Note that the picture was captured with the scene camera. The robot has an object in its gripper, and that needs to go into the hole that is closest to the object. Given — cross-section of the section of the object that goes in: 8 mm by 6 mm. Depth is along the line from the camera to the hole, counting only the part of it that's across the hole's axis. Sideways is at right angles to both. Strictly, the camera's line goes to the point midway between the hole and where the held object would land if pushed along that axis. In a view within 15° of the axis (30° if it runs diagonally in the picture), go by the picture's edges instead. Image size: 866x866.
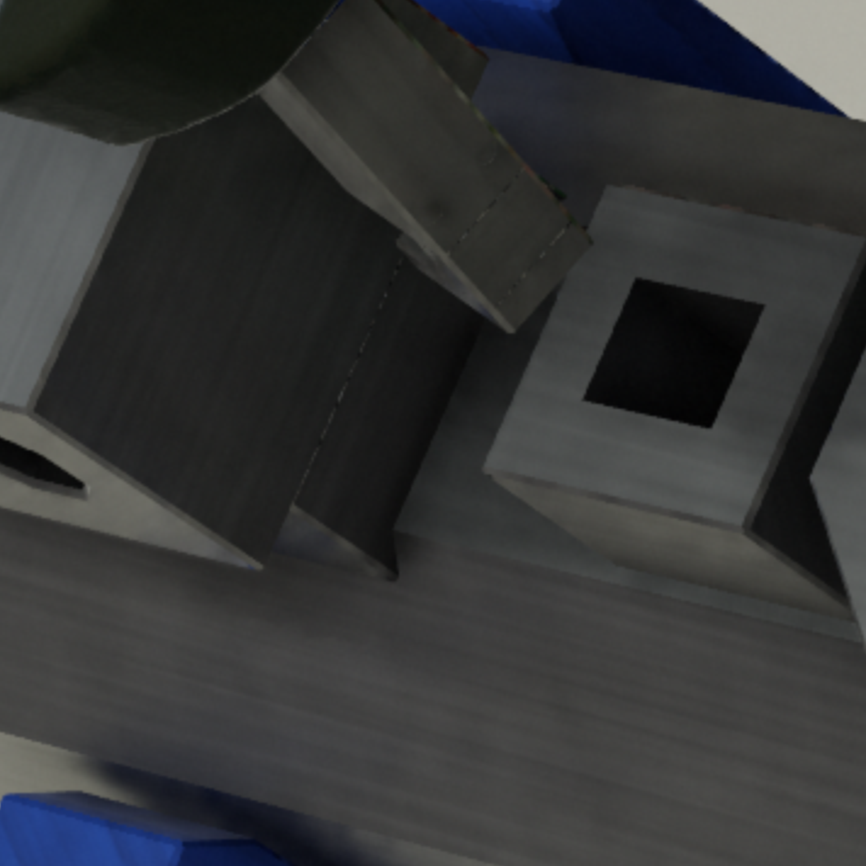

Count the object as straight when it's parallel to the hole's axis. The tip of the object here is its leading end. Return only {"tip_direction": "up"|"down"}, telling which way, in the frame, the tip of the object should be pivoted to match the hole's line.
{"tip_direction": "up"}
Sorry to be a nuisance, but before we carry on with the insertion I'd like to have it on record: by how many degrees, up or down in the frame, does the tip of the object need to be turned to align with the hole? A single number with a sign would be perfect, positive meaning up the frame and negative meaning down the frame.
+9°
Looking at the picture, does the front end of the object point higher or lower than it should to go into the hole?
lower
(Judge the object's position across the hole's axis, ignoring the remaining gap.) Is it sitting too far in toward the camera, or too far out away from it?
Too far in toward the camera
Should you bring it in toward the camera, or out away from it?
Out away from it
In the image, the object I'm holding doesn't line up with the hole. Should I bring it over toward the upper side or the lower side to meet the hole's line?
upper
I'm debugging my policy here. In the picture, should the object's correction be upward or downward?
Upward
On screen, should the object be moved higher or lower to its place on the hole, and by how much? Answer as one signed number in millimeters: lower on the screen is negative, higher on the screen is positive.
+1.0 mm
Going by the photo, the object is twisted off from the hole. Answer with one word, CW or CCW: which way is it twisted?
CW
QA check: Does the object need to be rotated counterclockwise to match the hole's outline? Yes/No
Yes
